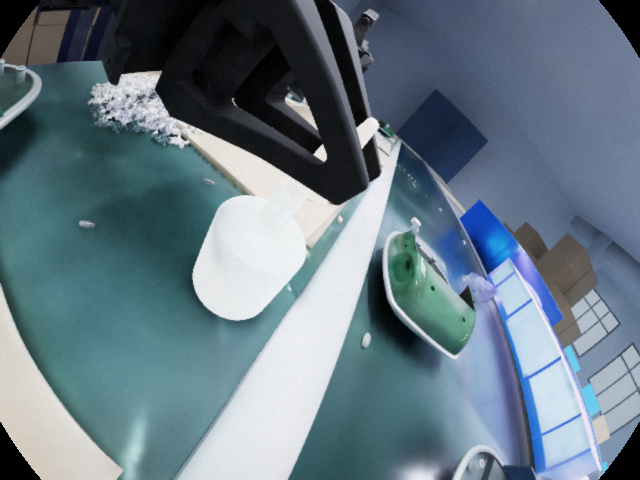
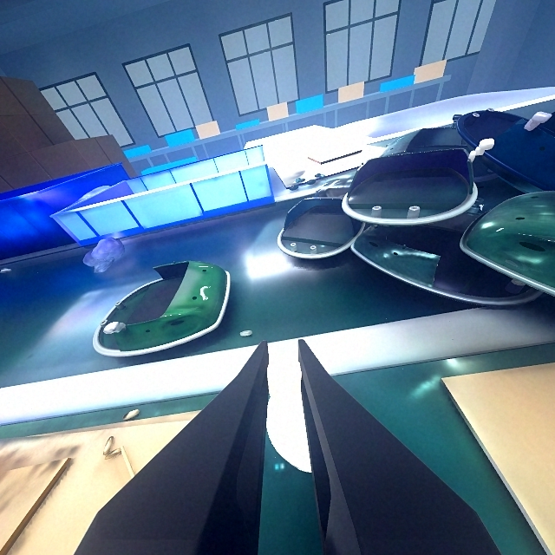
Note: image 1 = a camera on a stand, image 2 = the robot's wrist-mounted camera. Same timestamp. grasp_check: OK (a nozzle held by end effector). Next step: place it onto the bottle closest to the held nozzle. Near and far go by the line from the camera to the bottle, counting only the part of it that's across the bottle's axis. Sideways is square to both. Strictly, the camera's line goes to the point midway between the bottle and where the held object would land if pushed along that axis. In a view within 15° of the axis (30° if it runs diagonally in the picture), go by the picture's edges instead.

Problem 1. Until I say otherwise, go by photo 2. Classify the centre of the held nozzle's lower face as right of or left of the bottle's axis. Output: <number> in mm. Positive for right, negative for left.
-3.4
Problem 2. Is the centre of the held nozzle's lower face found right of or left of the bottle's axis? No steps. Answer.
left
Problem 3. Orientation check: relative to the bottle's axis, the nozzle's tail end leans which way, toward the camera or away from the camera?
away
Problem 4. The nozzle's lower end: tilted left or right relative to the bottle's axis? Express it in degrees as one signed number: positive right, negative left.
-9.0
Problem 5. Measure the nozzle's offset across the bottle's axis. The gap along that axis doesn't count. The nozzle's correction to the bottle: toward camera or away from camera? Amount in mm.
Toward camera, 6.2 mm.
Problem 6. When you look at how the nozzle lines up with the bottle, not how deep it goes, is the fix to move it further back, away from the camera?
No
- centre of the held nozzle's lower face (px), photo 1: (313, 186)
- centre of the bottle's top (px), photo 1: (293, 189)
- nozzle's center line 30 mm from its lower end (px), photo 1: (364, 134)
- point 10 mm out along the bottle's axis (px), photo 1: (307, 170)
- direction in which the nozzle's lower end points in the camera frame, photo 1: [-0.61, 0.51, 0.61]
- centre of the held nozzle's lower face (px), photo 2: (285, 388)
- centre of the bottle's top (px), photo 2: (297, 399)
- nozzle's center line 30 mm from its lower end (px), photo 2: (281, 354)
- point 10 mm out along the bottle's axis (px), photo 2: (294, 393)
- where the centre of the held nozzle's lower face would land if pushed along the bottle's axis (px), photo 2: (286, 391)
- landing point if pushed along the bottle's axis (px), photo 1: (307, 193)
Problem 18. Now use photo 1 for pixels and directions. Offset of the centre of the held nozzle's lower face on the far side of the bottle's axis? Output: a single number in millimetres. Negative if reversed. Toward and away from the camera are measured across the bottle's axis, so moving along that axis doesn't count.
4.3
